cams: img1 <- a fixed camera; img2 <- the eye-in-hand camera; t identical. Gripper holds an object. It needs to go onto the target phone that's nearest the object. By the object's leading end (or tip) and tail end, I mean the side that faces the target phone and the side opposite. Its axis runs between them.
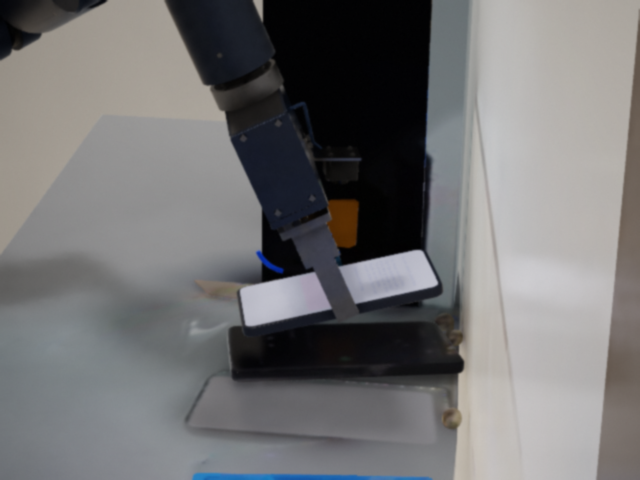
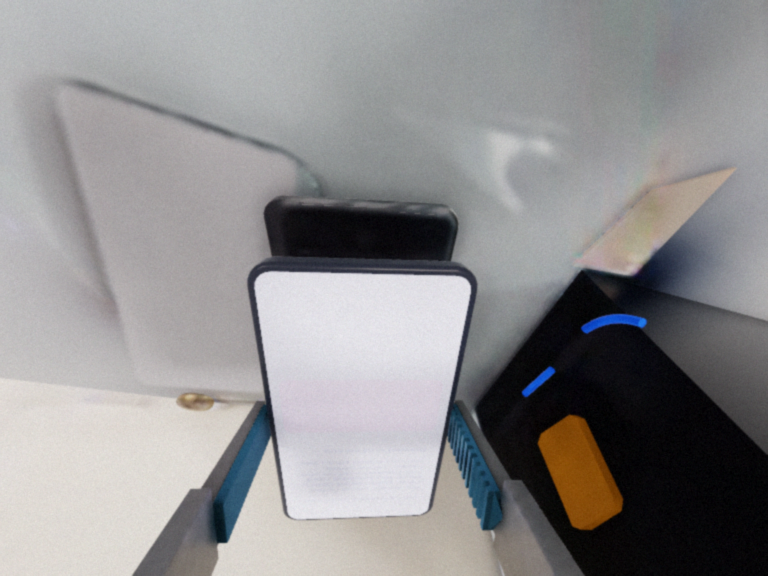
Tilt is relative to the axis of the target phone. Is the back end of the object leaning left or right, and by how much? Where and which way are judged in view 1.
Left, 12°

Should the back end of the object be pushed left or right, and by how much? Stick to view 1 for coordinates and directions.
Right, 12°

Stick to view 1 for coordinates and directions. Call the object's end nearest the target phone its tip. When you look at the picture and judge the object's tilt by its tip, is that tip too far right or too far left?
The tip is too far right.

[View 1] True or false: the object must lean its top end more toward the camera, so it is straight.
False

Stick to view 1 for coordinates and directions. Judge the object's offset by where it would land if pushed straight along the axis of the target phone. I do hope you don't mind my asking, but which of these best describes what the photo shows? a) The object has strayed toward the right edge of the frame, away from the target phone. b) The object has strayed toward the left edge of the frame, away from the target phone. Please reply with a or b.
b
